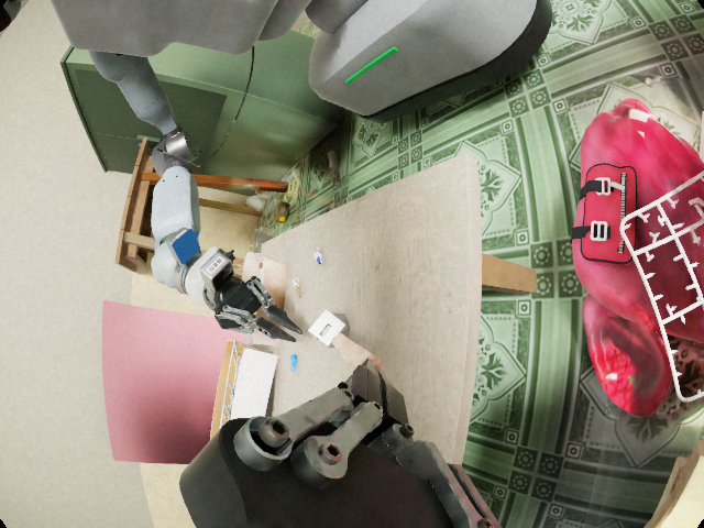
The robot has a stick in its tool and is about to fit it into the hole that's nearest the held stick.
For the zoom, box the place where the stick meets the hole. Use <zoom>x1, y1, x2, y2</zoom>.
<zoom>280, 260, 400, 380</zoom>
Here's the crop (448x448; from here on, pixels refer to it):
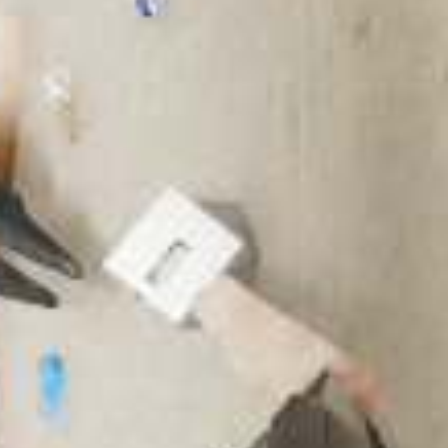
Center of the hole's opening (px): [167, 263]
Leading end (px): [208, 291]
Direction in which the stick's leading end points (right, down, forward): [-0.15, 0.15, 0.98]
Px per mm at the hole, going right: 3.3
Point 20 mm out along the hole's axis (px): [165, 254]
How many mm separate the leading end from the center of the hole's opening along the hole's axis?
Hard to tell from nearly end-on: about 0 to 14 mm. A look from the side would settle it.
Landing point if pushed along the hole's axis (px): [208, 292]
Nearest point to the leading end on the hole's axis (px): [167, 262]
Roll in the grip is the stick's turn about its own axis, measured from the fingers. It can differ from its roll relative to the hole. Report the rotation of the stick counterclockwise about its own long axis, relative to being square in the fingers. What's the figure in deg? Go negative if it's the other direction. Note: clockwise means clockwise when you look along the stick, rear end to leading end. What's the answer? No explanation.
-14.3
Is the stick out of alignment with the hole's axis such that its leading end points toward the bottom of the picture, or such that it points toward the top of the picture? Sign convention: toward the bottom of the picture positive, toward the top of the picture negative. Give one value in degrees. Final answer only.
-11.6
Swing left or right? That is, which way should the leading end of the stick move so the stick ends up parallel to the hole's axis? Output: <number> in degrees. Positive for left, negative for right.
-5.6
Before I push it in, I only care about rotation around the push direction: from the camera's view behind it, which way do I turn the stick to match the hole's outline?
Counterclockwise
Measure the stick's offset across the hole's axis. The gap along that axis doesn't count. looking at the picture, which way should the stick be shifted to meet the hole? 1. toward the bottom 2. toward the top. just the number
2
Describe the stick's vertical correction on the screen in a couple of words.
Move it up
